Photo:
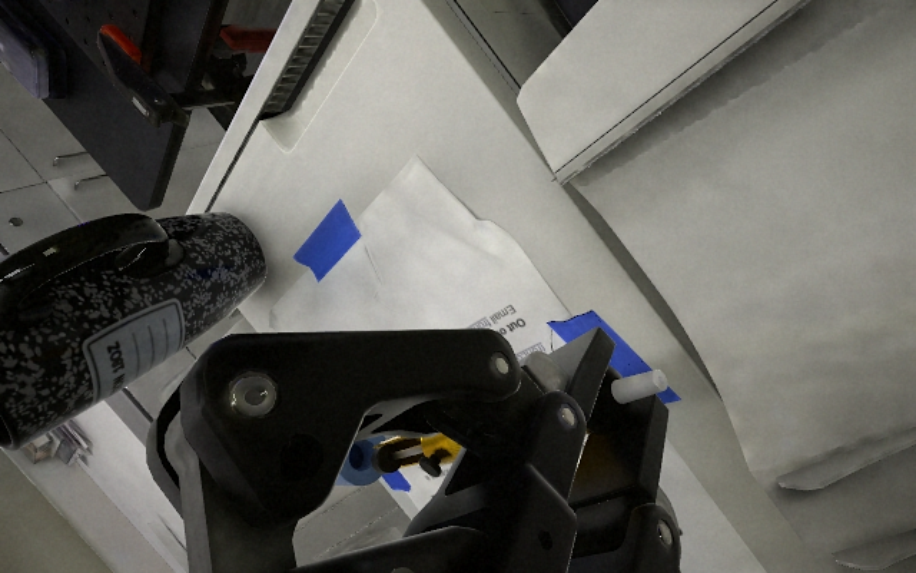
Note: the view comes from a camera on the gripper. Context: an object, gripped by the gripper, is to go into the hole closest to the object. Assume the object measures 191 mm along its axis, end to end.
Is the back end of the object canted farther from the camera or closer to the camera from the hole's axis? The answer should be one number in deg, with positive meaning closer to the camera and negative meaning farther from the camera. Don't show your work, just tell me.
-1.3
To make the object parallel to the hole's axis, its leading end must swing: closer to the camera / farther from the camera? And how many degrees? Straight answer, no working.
1.3° farther
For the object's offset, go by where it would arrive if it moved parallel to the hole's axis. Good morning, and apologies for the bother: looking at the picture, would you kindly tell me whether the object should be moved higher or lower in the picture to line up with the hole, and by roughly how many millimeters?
Higher, by 3.6 mm
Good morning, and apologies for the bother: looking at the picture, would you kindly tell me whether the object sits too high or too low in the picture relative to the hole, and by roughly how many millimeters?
Too low, by 3.6 mm
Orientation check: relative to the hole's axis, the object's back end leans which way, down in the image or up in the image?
up
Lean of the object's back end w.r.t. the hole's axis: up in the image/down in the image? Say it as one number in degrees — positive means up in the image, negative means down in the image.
3.0
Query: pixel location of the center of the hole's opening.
(363, 454)
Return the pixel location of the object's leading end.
(384, 458)
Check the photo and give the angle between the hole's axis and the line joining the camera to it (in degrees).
17.9
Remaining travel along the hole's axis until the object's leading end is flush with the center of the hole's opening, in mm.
Can't tell exactly at this size: about 22 to 55 mm. A closer look would settle it.
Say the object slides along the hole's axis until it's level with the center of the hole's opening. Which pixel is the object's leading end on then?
(364, 460)
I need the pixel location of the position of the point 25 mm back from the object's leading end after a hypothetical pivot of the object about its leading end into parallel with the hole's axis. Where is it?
(400, 456)
